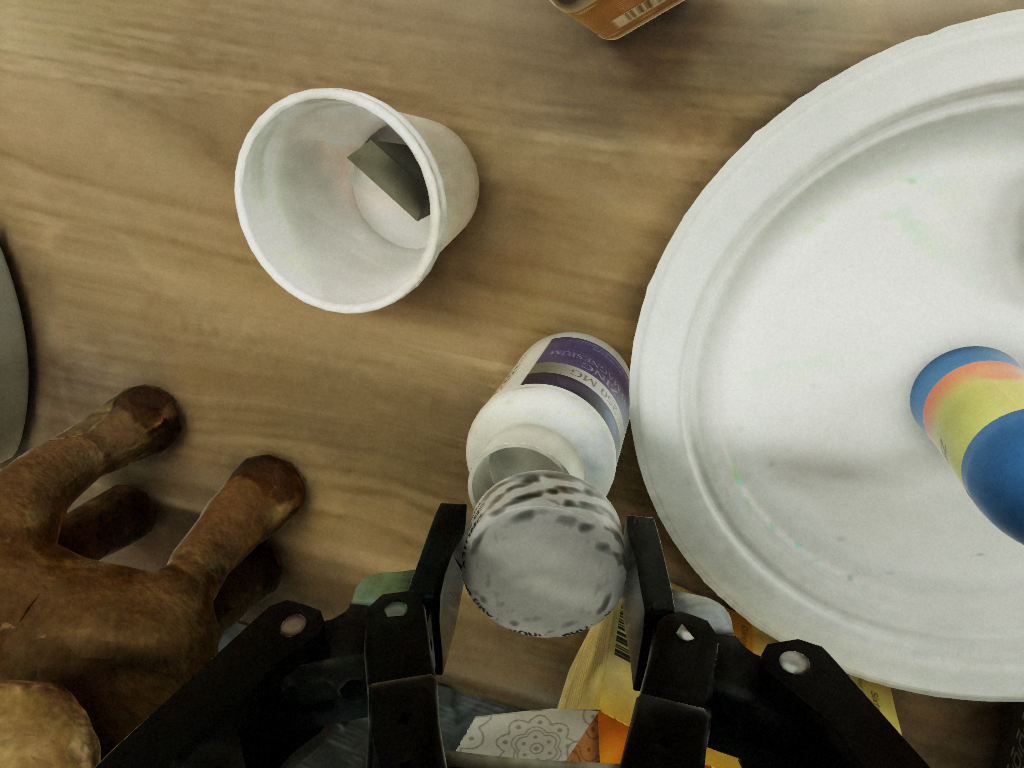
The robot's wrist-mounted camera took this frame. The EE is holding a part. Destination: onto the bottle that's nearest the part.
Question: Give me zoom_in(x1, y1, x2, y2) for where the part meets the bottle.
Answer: zoom_in(400, 340, 750, 690)
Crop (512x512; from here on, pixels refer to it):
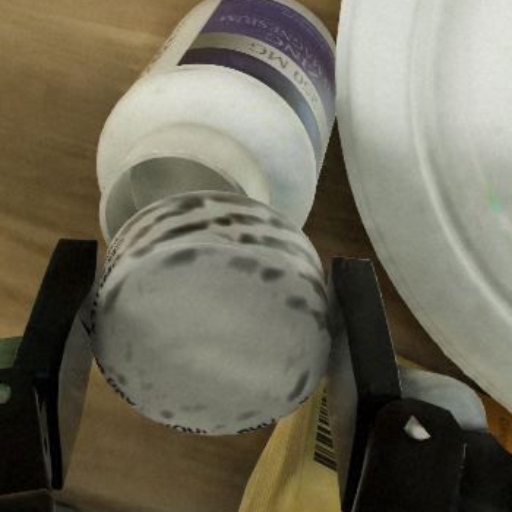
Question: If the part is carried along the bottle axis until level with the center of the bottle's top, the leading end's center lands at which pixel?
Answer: (227, 245)
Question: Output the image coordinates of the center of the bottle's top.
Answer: (177, 226)
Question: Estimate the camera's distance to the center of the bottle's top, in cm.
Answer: 19.4 cm
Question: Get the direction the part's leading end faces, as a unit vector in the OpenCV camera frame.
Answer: [0.09, -0.38, 0.92]
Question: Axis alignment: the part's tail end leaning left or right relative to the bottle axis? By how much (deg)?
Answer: right, 10°
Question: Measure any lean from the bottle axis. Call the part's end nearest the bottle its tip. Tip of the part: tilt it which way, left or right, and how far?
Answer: 10° to the right
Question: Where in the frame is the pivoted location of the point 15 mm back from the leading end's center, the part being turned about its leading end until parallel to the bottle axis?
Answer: (193, 331)
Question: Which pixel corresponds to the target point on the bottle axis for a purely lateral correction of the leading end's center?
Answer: (160, 260)
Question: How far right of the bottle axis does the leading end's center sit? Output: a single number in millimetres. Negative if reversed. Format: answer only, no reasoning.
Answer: 10
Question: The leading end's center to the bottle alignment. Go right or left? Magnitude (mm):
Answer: left, 10 mm
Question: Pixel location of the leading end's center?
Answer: (213, 282)
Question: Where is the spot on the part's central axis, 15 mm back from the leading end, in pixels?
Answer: (209, 335)
